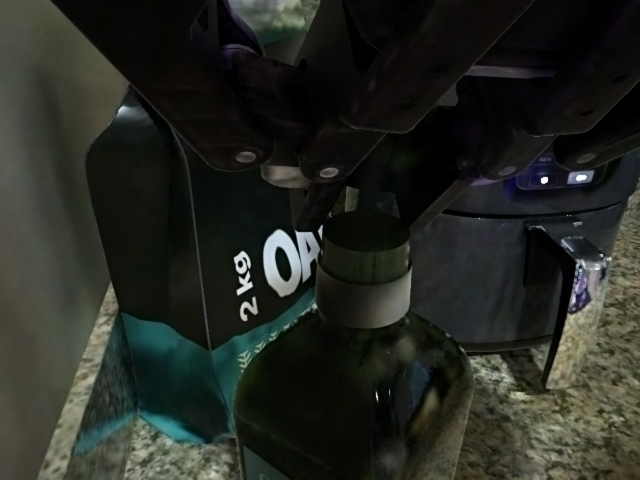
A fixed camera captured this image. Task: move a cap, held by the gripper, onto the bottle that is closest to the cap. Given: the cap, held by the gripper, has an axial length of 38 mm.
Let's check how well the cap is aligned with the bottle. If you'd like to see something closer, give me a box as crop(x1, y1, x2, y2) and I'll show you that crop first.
crop(290, 120, 440, 270)
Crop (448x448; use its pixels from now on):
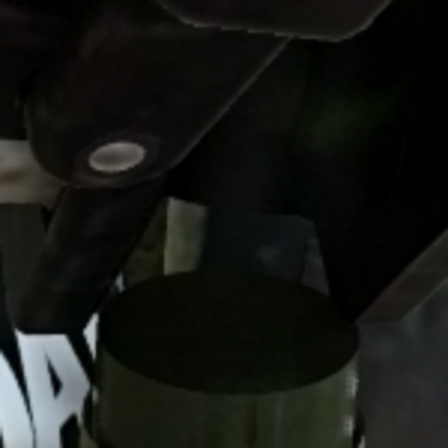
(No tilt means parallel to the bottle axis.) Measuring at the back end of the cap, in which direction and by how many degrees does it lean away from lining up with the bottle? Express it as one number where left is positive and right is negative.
-4.8°
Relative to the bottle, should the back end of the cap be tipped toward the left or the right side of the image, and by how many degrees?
Toward the left side, 4.8 degrees
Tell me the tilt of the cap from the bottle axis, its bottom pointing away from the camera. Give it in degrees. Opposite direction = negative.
-1.2
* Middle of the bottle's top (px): [227, 327]
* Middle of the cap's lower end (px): [240, 150]
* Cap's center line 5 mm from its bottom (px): [247, 101]
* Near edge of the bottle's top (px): [223, 395]
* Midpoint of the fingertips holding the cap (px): [195, 251]
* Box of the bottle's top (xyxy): [98, 268, 360, 394]
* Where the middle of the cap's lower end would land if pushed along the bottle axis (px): [229, 328]
